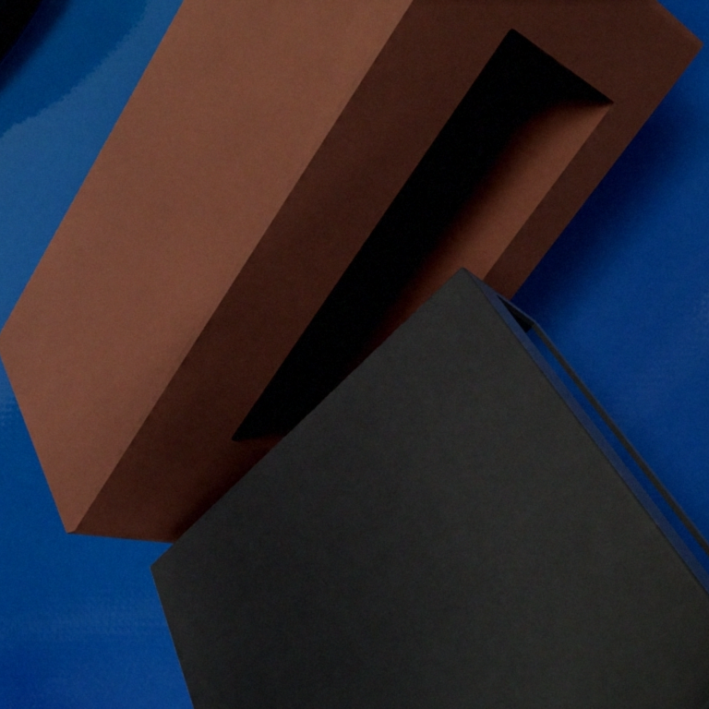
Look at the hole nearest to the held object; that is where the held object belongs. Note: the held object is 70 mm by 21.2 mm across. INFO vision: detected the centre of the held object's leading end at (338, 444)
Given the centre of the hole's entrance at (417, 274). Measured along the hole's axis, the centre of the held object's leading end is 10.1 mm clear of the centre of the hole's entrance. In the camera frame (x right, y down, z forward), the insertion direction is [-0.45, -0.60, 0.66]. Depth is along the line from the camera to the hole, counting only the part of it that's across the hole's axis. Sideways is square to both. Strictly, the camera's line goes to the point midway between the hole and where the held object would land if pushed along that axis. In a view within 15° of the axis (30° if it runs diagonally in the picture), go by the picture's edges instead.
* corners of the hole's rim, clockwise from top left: (511, 27), (614, 102), (347, 462), (230, 440)
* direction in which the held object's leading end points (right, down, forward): [-0.38, -0.66, 0.65]
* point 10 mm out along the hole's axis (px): (451, 311)
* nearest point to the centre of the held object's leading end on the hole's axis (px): (451, 311)
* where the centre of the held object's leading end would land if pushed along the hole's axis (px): (310, 404)
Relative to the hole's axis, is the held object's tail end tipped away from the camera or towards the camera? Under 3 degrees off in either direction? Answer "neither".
neither
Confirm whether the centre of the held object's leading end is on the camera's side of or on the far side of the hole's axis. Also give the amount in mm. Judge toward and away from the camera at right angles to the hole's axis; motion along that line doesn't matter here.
8.7 mm to the far side
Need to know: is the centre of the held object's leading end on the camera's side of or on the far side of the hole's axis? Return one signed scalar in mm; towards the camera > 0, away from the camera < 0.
-8.7
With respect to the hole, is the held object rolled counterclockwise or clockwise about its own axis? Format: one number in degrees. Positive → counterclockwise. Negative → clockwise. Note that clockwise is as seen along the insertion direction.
-9
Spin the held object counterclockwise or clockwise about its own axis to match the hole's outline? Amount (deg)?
9 degrees counterclockwise
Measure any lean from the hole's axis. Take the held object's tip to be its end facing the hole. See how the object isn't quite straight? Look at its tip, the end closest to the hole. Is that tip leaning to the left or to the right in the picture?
Right
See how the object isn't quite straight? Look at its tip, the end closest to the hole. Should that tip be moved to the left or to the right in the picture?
Left
